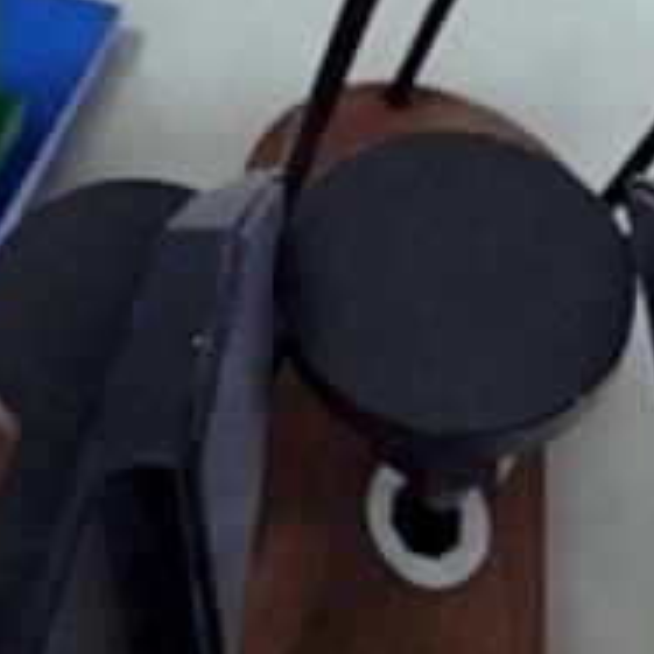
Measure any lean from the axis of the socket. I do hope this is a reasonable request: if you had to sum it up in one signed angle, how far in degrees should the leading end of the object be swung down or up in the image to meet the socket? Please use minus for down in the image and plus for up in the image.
+2.4°

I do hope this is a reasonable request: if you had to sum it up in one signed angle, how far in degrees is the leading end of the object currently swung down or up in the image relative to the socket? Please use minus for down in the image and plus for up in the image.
-2.4°

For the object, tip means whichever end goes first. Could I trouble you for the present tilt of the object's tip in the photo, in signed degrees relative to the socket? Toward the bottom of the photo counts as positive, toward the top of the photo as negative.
+2.4°

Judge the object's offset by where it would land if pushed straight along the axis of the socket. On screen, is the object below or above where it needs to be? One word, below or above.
above

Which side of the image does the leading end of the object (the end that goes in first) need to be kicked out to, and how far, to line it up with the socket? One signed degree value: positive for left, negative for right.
19.2°

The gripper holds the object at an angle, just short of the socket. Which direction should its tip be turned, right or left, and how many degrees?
Left, 19.2 degrees

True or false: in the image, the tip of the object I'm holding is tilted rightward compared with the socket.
True
